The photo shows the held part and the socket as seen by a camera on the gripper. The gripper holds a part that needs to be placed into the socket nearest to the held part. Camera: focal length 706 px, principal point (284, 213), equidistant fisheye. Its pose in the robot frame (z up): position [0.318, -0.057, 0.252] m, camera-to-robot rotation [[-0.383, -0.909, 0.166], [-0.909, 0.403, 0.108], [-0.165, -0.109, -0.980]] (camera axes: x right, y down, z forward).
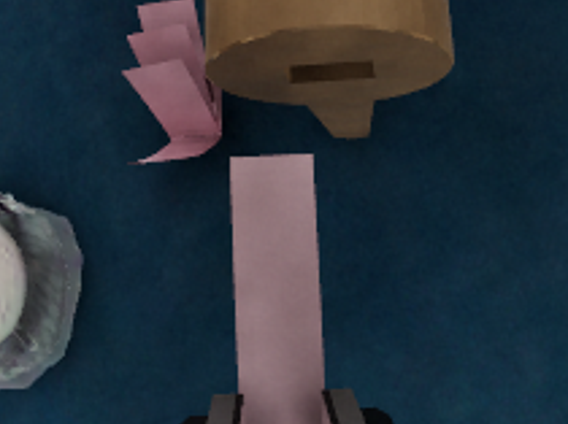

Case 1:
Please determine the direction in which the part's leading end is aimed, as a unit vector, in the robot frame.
[0.94, -0.33, -0.07]
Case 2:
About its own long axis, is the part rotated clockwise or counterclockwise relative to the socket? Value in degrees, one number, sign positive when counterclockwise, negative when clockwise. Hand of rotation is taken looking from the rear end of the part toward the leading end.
-10
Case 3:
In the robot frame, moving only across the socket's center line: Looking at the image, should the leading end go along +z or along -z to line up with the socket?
-z
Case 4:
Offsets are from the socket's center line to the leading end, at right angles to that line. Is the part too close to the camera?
Yes.
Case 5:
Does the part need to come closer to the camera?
No.
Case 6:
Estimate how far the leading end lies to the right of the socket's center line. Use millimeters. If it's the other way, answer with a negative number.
-15
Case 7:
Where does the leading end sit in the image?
(271, 161)
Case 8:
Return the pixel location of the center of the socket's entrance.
(329, 72)
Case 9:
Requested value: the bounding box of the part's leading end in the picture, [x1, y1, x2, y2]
[230, 153, 312, 169]
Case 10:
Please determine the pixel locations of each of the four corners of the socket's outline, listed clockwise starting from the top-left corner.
(281, 67), (372, 60), (374, 78), (290, 83)
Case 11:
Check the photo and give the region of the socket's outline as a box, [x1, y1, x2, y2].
[281, 60, 374, 83]
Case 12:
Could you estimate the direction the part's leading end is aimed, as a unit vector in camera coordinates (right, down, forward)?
[-0.05, -0.98, 0.19]
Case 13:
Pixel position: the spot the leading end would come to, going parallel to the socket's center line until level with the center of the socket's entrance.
(269, 63)
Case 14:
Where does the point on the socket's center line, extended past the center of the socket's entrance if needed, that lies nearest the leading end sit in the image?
(333, 166)
